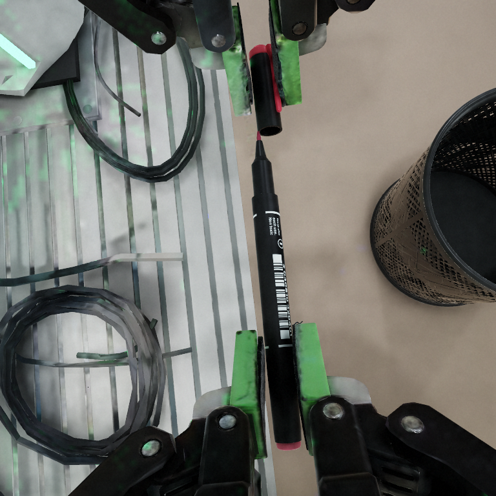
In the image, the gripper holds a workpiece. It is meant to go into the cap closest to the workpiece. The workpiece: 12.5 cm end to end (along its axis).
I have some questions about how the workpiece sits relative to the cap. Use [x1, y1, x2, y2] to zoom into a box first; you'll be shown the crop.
[210, 100, 310, 200]
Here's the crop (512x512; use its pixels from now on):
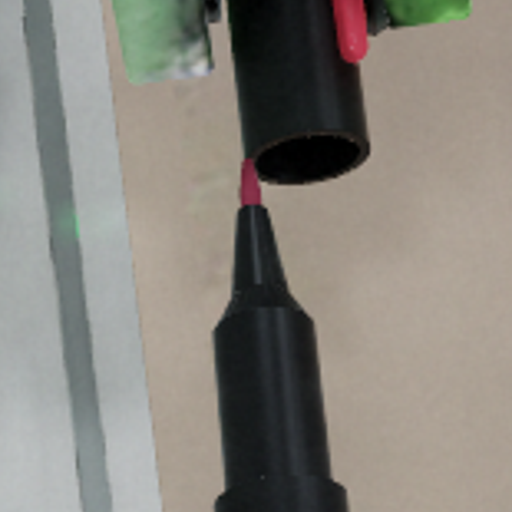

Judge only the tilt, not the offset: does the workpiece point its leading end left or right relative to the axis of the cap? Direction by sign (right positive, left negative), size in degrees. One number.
1.0

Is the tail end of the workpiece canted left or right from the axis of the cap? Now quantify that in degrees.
Left, 1.0 degrees

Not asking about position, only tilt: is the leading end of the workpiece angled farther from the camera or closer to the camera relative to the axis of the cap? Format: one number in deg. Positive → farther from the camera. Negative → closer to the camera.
7.7

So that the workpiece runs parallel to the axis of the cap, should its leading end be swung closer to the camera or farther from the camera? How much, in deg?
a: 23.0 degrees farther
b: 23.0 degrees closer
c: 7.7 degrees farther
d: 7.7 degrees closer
d

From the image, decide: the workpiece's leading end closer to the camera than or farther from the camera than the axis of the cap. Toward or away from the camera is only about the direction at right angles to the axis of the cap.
Closer

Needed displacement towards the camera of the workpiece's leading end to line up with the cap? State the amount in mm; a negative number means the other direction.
-2
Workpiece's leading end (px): [246, 158]
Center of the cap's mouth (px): [307, 158]
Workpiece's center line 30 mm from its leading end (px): [279, 490]
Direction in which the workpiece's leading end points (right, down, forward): [-0.08, -0.96, 0.27]
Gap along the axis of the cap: 0 mm
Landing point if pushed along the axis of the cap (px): [246, 155]
